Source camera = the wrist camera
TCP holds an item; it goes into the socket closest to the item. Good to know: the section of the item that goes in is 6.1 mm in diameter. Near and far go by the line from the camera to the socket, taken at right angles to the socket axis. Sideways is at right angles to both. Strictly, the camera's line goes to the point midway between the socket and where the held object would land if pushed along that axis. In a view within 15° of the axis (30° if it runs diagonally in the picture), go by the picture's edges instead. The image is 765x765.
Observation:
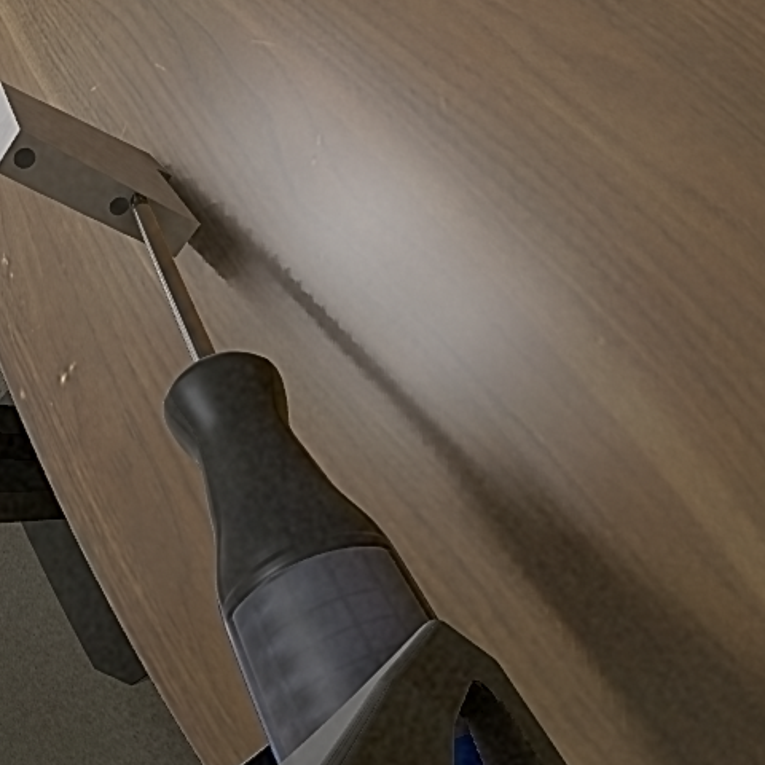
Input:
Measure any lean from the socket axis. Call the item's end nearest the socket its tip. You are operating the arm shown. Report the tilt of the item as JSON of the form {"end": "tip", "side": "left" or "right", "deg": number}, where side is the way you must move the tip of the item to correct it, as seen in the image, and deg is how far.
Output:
{"end": "tip", "side": "left", "deg": 6}

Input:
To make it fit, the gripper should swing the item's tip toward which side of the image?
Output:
Left

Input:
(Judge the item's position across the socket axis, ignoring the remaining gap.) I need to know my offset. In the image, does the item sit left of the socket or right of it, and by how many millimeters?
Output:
Right of it, 7.2 mm

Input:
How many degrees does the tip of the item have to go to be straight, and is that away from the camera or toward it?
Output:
6°, toward the camera

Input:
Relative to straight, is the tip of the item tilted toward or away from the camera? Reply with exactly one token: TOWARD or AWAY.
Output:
AWAY

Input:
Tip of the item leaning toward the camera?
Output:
No
